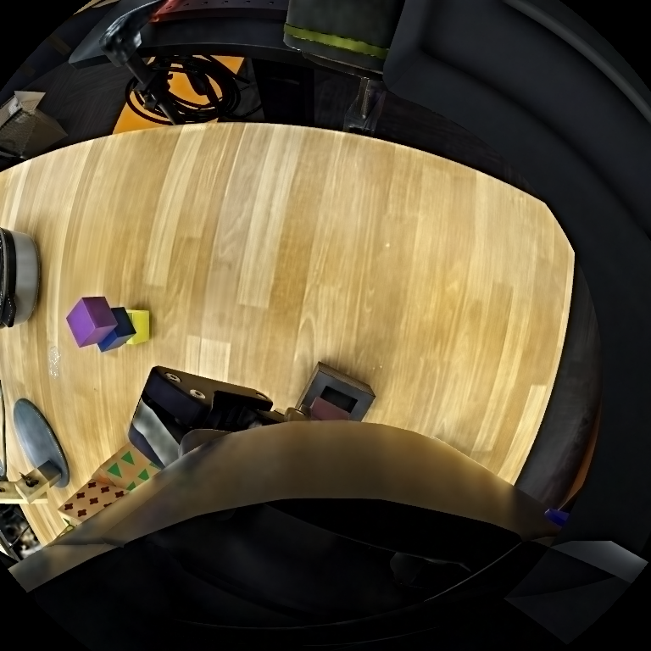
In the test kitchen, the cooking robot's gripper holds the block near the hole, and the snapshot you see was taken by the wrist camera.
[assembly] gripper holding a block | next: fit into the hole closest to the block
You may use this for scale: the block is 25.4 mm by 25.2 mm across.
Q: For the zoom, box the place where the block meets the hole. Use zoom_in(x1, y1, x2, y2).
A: zoom_in(270, 330, 390, 450)
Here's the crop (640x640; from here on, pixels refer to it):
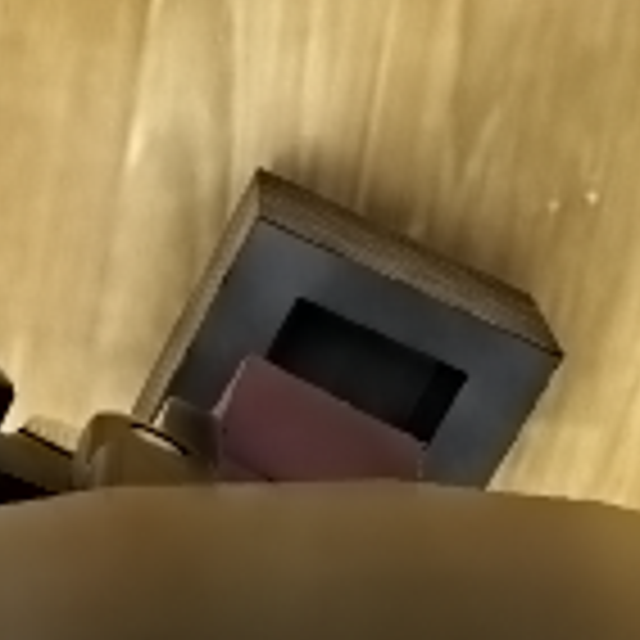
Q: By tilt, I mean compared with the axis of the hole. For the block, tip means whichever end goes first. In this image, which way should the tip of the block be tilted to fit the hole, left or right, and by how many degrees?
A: Left, 9.9 degrees
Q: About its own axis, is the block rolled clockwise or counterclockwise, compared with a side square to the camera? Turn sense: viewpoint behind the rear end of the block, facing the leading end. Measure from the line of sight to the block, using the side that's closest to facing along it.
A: clockwise
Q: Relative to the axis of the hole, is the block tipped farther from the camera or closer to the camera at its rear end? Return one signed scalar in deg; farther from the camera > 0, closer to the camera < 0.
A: 3.8
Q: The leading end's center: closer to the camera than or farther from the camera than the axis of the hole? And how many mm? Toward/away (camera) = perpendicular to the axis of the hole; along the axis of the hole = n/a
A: 1.8 mm farther
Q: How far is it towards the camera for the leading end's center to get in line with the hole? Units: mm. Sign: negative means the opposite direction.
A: 1.8
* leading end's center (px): (292, 469)
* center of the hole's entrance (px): (340, 414)
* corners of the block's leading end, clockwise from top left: (250, 349), (426, 442), (331, 578), (163, 491)
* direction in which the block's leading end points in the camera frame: [0.14, -0.19, 0.97]
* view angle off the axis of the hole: 23.6°
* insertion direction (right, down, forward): [-0.02, -0.11, 0.99]
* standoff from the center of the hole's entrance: 12.5 mm
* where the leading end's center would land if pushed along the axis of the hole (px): (290, 430)
